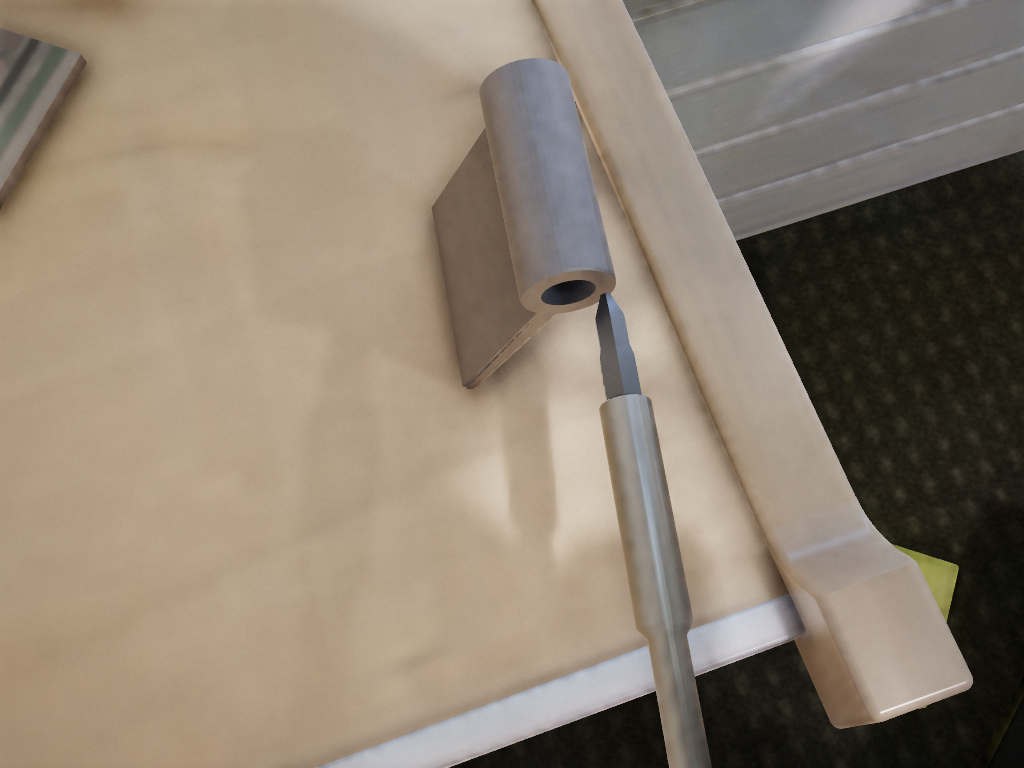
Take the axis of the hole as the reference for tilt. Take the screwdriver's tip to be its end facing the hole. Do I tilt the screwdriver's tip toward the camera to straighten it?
Yes.
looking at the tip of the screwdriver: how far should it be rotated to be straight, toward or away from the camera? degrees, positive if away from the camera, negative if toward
-6°
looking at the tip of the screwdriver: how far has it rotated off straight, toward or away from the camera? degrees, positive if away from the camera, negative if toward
+6°
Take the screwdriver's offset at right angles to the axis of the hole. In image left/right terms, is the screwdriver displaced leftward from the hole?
No
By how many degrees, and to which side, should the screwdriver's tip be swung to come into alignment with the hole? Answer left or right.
2 degrees, left
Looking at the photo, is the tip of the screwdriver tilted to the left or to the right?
To the right.
